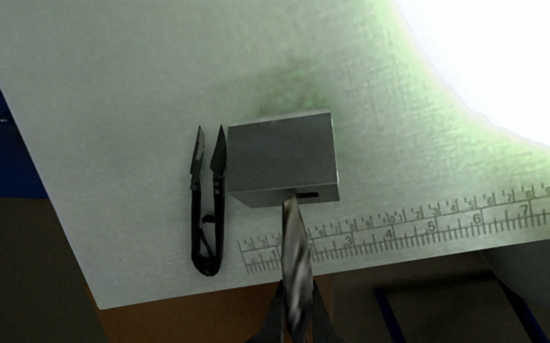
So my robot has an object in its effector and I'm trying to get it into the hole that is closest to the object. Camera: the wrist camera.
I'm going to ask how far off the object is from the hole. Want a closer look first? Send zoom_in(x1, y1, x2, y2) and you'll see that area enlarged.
zoom_in(220, 140, 350, 270)
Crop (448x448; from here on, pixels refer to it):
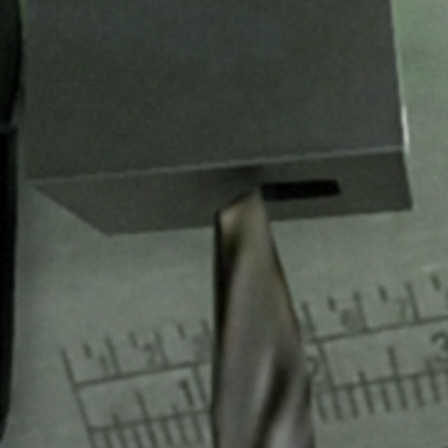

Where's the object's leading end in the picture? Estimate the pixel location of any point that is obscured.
(247, 186)

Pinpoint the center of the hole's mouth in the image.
(296, 190)

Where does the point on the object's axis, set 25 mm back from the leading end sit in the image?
(256, 399)

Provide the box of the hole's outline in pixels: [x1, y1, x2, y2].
[251, 179, 341, 201]

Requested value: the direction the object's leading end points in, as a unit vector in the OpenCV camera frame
[-0.04, -1.00, 0.08]

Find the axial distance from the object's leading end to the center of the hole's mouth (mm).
1.1 mm

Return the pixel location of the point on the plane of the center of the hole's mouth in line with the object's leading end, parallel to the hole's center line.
(246, 178)

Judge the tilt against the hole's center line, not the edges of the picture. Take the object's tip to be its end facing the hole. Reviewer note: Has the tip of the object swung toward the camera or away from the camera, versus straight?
The tip has swung 14° toward the camera.

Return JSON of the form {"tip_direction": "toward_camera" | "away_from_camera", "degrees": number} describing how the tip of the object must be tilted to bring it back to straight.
{"tip_direction": "away_from_camera", "degrees": 14}

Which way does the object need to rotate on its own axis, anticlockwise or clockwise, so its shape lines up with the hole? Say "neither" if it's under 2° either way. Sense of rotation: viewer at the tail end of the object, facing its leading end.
anticlockwise

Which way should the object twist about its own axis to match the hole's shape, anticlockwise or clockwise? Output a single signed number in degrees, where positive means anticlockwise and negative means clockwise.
17

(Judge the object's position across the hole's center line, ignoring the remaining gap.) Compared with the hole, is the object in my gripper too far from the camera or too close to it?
It's too close to the camera.

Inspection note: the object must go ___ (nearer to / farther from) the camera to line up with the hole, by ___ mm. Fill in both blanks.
Farther from, 7.5 mm

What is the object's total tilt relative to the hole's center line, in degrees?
14°
